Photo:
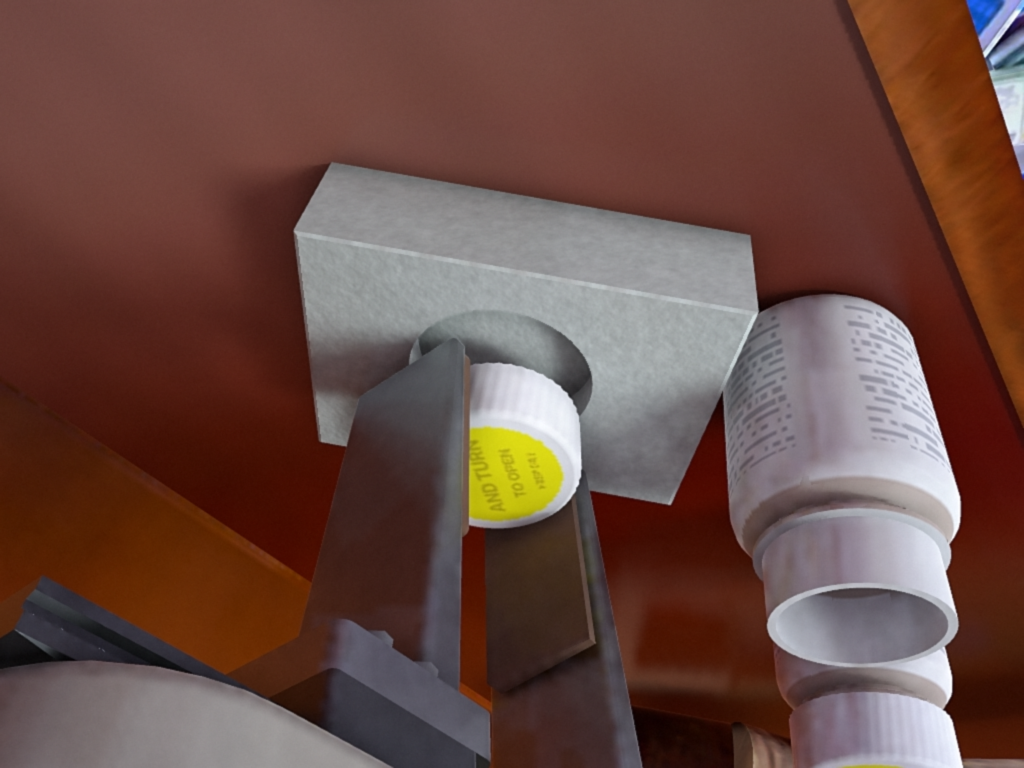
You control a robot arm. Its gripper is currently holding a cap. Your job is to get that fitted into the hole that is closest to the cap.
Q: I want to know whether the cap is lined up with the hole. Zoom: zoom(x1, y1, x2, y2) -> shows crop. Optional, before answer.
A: zoom(320, 260, 670, 610)
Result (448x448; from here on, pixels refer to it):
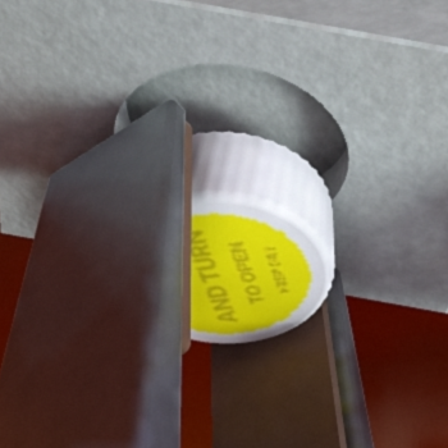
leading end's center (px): (225, 212)
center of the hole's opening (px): (230, 153)
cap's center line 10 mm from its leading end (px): (221, 254)
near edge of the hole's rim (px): (247, 67)
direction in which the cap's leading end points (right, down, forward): [0.04, -0.67, 0.74]
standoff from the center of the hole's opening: 3 mm
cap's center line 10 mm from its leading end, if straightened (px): (215, 257)
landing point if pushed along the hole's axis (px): (227, 199)
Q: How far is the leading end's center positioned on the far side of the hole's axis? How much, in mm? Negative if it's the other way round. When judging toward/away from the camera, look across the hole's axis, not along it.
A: 12
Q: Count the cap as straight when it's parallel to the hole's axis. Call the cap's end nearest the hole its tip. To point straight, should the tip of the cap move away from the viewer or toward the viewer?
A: toward
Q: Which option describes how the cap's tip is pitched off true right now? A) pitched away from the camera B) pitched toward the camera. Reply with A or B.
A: A
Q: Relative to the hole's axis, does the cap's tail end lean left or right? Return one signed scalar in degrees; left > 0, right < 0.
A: -5
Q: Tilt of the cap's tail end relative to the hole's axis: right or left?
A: right
